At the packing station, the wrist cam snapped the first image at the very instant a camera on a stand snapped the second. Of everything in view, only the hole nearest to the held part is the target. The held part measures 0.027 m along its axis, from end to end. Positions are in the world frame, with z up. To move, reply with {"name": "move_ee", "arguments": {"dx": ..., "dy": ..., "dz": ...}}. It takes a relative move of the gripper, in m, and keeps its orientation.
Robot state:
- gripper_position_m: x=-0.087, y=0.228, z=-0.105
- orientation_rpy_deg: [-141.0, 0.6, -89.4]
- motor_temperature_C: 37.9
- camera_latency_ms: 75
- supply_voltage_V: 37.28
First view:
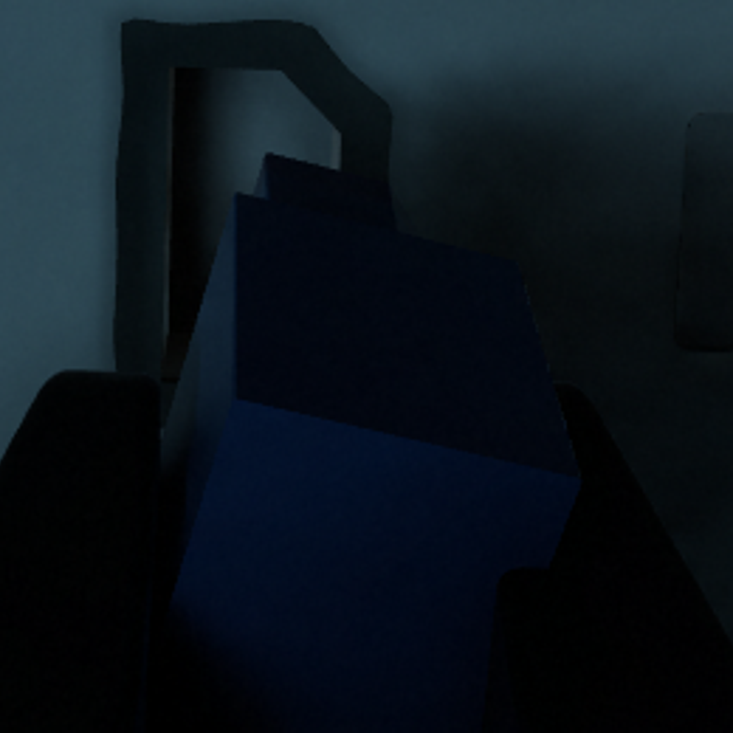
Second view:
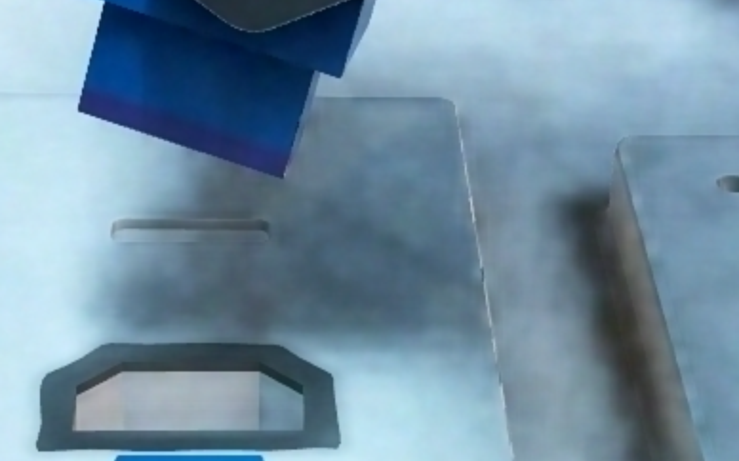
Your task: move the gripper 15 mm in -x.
{"name": "move_ee", "arguments": {"dx": -0.015, "dy": 0.000, "dz": 0.000}}

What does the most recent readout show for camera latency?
75 ms
